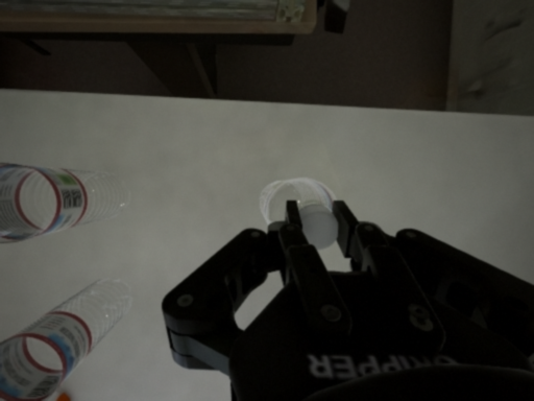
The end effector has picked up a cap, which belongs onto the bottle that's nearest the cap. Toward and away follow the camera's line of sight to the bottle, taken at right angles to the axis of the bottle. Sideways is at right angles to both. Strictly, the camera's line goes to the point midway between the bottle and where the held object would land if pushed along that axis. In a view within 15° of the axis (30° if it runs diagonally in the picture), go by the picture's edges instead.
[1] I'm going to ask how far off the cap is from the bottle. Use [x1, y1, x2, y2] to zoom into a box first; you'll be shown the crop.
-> [250, 170, 360, 280]
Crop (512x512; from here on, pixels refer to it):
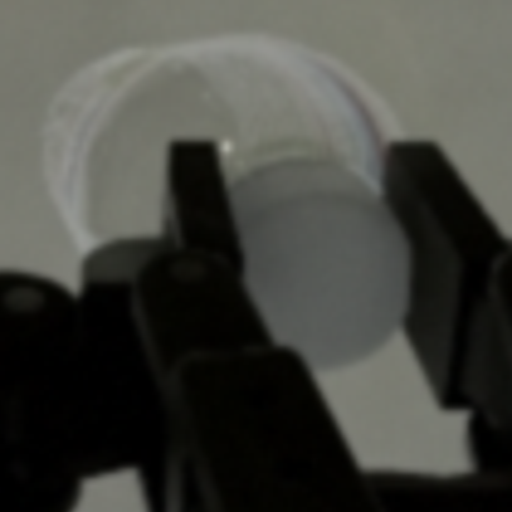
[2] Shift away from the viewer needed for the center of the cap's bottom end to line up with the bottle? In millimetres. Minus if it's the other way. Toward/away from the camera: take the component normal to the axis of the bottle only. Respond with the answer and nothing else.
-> +2.0
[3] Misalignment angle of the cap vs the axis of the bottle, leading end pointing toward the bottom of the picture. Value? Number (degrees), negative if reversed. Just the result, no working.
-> -13.8
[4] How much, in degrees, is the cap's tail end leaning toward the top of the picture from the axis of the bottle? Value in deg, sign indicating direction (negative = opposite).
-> -13.8
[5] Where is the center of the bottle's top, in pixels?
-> [292, 229]
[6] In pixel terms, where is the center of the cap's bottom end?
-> [297, 246]
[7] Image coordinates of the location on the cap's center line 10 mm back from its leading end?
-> [309, 273]
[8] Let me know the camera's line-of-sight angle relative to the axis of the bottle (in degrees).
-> 17.8°
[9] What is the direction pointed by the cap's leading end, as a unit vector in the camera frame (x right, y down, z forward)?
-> [0.01, -0.29, 0.96]
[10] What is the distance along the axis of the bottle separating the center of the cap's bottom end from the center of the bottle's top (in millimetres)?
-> 11.9 mm
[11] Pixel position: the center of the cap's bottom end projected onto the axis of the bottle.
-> [314, 241]
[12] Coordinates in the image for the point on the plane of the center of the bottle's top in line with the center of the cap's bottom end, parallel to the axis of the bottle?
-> [276, 234]
